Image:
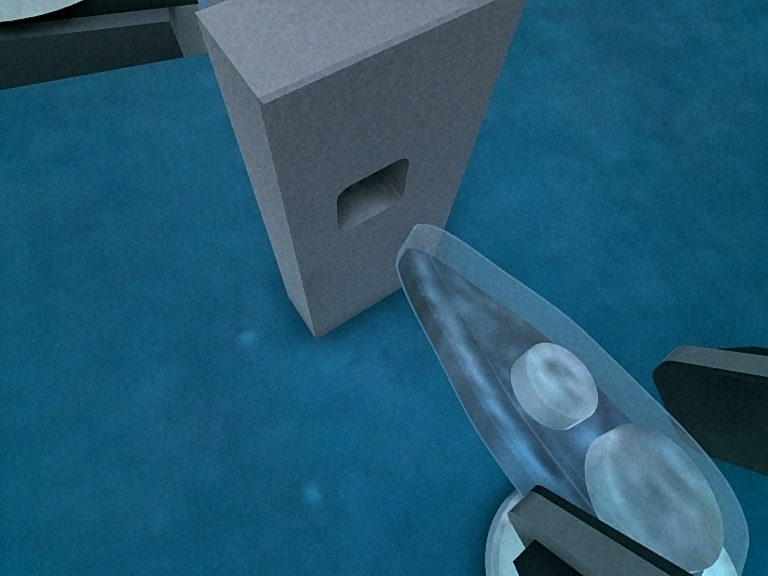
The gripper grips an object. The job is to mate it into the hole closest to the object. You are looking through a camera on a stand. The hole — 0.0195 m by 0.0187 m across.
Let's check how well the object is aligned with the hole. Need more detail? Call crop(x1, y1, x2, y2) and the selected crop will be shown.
crop(210, 60, 570, 420)
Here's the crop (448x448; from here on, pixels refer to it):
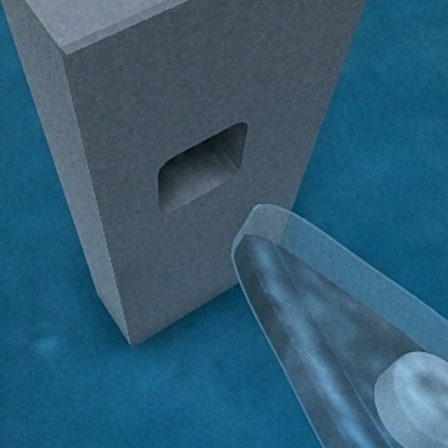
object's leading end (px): (245,223)
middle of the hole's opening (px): (202,170)
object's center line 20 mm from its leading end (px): (318,305)
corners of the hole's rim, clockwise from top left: (156,165), (249,116), (239,174), (159,218)
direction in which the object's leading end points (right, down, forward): [-0.61, -0.73, 0.29]
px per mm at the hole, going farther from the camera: 2.4
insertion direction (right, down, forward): [-0.56, -0.78, 0.28]
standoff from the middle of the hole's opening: 0.014 m
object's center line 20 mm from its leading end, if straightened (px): (312,310)
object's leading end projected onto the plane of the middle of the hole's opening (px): (203,168)
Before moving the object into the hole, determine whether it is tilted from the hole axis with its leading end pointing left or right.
left
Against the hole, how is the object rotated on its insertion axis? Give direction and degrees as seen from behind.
Clockwise 25°
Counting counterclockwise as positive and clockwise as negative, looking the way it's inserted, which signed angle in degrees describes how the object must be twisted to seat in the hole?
25°
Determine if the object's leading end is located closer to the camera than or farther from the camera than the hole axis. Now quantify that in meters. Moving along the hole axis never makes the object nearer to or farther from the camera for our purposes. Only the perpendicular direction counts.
0.000 m
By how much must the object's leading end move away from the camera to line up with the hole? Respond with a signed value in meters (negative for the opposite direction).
0.000
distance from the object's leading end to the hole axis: 0.000 m
